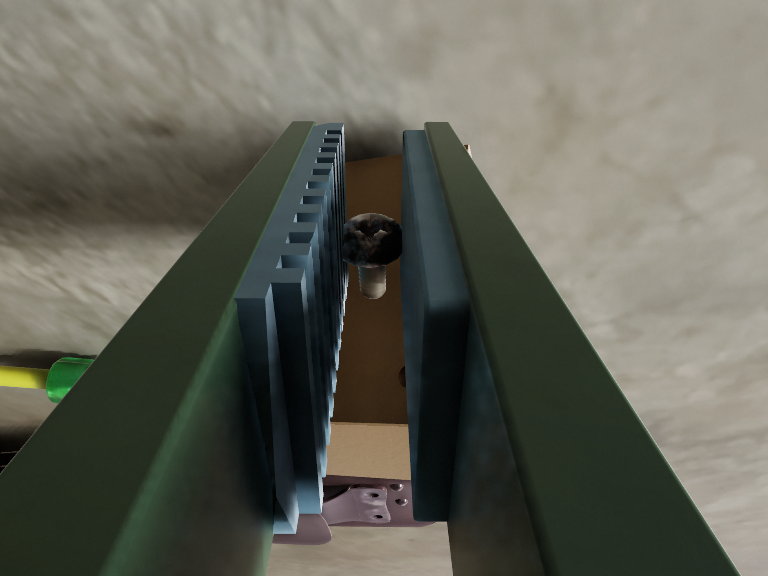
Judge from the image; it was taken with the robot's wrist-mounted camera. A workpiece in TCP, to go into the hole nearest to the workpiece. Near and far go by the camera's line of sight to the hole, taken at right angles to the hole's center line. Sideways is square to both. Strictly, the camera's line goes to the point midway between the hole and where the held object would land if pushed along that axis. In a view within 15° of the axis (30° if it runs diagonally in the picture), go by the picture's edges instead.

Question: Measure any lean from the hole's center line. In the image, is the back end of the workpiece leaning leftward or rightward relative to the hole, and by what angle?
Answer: Rightward, 14.8°
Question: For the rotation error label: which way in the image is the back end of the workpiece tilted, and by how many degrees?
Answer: Right, 14.8°
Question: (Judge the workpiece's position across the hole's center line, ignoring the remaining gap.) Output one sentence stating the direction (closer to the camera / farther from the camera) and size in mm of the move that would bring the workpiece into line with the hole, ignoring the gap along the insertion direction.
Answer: Move it 1.6 mm closer to the camera.
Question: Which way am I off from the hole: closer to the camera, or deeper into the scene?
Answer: Deeper into the scene.
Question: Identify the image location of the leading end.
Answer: (373, 290)
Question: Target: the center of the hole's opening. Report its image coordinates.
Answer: (412, 375)
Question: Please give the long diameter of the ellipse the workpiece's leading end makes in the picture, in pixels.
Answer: 26
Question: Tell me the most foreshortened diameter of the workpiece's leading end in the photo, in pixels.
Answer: 20
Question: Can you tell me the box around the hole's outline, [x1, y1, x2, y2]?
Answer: [398, 362, 426, 388]
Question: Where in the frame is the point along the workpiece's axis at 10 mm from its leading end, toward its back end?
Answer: (370, 245)
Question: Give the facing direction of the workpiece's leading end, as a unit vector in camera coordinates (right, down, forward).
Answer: [0.02, 0.66, 0.75]
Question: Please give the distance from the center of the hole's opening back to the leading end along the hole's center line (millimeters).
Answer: 24.0
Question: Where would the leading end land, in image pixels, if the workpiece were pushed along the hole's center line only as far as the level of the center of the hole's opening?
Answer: (411, 368)
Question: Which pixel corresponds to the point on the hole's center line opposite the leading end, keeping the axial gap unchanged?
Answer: (374, 297)
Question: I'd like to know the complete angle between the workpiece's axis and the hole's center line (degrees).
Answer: 15.8
